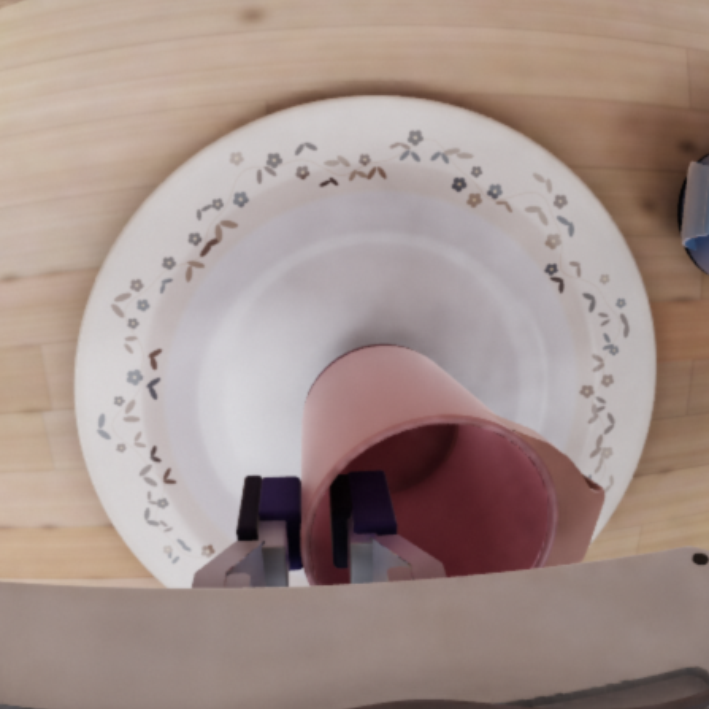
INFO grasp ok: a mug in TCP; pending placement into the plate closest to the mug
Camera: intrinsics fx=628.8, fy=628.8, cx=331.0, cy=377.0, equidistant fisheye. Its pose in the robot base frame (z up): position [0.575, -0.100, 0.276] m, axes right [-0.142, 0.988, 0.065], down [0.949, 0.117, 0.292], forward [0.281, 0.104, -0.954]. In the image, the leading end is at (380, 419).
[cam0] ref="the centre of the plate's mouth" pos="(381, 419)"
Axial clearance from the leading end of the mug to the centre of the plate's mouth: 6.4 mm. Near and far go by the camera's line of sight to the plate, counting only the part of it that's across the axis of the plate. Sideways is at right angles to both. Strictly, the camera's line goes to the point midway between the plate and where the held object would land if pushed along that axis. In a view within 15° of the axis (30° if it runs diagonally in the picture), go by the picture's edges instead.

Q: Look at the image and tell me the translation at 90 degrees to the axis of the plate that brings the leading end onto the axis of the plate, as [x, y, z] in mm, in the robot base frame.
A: [2.2, 1.9, 0.0]

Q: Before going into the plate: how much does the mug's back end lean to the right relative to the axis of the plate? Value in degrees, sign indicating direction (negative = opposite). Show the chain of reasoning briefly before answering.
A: Leading end at (380, 419)
50 mm back along its center line: (402, 468)
If it were straight, that would be at (399, 470)
The difference has a component of 3.2 px to the right
At about 2.88 px/mm, that's 3.2 / 2.88 = 1.1 mm
Its back end leans asin(1.1 / 50) = 1° that way, so its leading end points to the left
=> 1

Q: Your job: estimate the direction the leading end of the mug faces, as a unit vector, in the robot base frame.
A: [0.01, -0.02, -1.00]

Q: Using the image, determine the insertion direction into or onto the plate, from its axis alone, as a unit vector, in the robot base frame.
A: [0.00, 0.00, -1.00]

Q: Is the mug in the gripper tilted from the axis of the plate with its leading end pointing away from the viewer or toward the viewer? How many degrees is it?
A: 0°

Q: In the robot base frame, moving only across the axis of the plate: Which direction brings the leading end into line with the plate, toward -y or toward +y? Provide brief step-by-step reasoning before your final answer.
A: Move to the right ≈ 0.6 mm, along [-0.49, 0.87, 0.00]
Move away from the viewer ≈ 2.9 mm, along [0.87, 0.49, 0.00]
y: 0.6 × 0.87 + 2.9 × 0.49 = 1.9 mm
=> +y

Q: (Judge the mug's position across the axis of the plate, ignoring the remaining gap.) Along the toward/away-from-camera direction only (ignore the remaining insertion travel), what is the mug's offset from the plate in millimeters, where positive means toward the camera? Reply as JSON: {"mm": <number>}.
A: {"mm": 2.9}

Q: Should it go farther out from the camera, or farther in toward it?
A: Farther out from the camera, 2.9 mm.
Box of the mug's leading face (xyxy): [302, 343, 454, 488]
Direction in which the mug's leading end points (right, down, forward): [-0.08, -0.28, 0.96]
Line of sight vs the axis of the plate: 22°
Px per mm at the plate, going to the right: 2.3
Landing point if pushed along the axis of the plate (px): (378, 413)
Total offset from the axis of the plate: 3.0 mm
